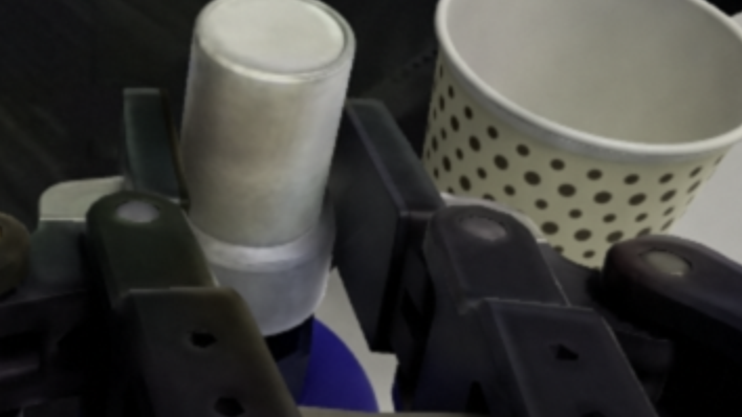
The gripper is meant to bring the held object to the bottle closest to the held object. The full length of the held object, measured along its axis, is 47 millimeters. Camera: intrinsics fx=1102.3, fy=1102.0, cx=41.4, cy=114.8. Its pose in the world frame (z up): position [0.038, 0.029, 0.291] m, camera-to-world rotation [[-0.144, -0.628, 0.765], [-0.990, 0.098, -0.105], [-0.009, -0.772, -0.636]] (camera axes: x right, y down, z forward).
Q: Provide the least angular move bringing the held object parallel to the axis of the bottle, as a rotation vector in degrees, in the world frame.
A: [-1, 0, 0]

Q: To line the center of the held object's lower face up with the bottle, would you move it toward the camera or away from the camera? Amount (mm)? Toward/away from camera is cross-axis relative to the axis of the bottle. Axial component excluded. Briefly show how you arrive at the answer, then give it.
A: Bottom at [234, 268], bottle at [242, 318]
Gap along the axis ≈ 3.2 mm
Pushed straight on, it lands at [232, 281]
Its miss has a component of 34.3 px away from the camera
Scale that way ≈ 4.69 px/mm
Offset = 34.3 / 4.69 = 7.3 mm
Answer: toward, 7.3 mm

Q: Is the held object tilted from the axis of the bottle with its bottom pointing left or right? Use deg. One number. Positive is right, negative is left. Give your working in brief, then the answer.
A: Bottom at [234, 268]
30 mm back along its center line: [259, 126]
If it were straight, that would be at [255, 125]
The difference has a component of 3.4 px right
At about 7.09 px/mm, that's 3.4 / 7.09 = 0.5 mm
Its upper end leans asin(0.5 / 30) = 1° that way, so its bottom points left
Answer: -1

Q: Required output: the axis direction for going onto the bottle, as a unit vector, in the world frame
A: [0.00, 0.00, -1.00]

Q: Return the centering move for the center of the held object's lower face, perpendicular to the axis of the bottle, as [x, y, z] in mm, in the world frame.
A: [-7.7, 0.6, 0.0]
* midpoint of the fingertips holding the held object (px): [242, 148]
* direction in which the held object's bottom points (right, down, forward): [-0.01, 0.77, 0.64]
